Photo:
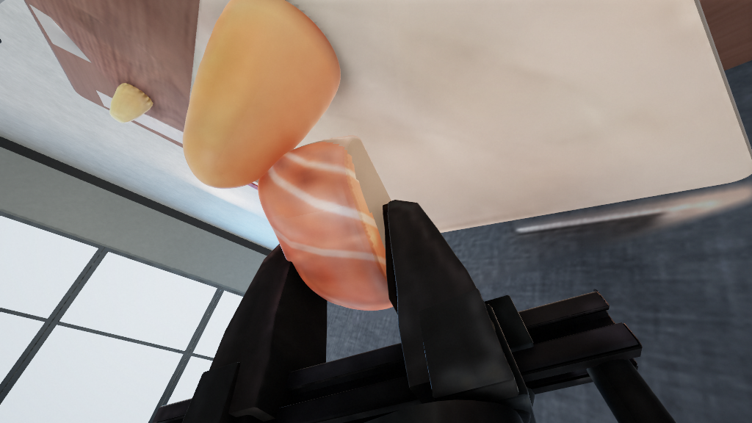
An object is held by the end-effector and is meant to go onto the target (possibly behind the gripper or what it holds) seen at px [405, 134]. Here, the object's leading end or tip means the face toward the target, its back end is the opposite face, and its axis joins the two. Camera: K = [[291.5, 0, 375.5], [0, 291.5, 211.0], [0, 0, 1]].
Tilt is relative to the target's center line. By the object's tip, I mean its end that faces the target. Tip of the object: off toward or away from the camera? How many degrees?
Away, 24.7°
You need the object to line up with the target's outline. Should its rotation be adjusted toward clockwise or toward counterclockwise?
It should be adjusted toward counterclockwise.
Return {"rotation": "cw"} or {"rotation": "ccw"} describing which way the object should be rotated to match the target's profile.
{"rotation": "ccw"}
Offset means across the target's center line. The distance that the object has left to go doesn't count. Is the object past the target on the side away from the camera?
Yes
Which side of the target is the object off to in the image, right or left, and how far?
Left, 9.1 mm
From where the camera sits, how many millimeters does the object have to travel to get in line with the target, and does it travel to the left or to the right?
9.1 mm, to the right
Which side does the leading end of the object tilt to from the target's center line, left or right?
left
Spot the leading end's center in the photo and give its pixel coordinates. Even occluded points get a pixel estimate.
[352, 207]
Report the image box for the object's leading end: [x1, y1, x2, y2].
[274, 125, 418, 262]
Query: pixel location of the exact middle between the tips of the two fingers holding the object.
[353, 247]
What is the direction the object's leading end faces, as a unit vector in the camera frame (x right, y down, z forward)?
[0.17, -0.64, 0.75]
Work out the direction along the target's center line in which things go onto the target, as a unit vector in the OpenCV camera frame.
[0.28, -0.87, 0.40]
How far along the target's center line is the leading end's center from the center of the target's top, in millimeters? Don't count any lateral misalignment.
31.5 mm
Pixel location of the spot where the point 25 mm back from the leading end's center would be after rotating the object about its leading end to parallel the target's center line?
[326, 278]
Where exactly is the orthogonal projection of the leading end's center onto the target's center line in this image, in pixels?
[381, 209]
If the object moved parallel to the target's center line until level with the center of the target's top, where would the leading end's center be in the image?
[378, 137]
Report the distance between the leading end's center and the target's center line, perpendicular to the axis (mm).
11.2 mm
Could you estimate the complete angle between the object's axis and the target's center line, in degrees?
24.8 deg
